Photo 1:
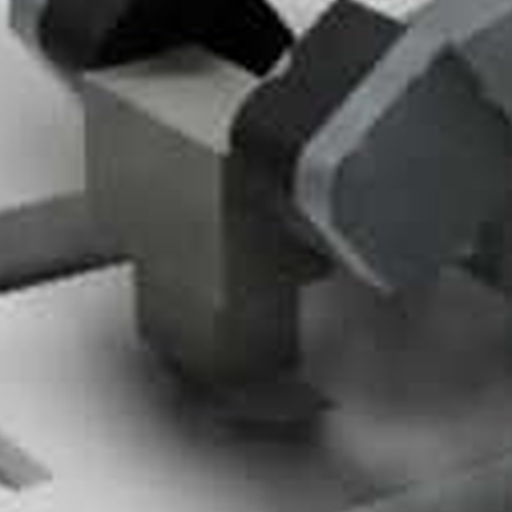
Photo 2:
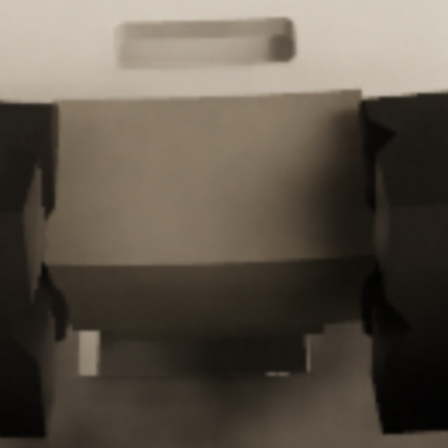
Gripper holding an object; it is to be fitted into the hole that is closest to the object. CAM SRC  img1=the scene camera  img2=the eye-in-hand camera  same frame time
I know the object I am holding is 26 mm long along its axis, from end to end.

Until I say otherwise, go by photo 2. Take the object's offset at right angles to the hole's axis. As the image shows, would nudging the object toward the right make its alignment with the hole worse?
Yes
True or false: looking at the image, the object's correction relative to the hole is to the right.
False
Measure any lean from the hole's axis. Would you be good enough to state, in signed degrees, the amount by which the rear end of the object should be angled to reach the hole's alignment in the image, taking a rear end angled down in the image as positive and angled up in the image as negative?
+4°
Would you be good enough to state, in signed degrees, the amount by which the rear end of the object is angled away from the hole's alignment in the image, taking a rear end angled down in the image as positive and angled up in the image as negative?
-4°
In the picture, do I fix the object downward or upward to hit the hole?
Fix it downward in the picture.
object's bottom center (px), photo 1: (211, 347)
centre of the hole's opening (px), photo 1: (238, 376)
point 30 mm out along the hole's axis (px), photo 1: (260, 83)
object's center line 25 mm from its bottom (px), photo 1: (206, 104)
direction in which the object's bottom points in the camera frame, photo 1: [-0.09, 0.87, 0.49]
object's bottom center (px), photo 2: (217, 293)
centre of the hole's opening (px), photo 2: (193, 320)
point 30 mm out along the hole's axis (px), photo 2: (161, 222)
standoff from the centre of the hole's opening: 2.5 mm
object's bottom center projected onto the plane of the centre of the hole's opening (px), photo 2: (219, 300)
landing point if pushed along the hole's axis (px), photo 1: (209, 370)
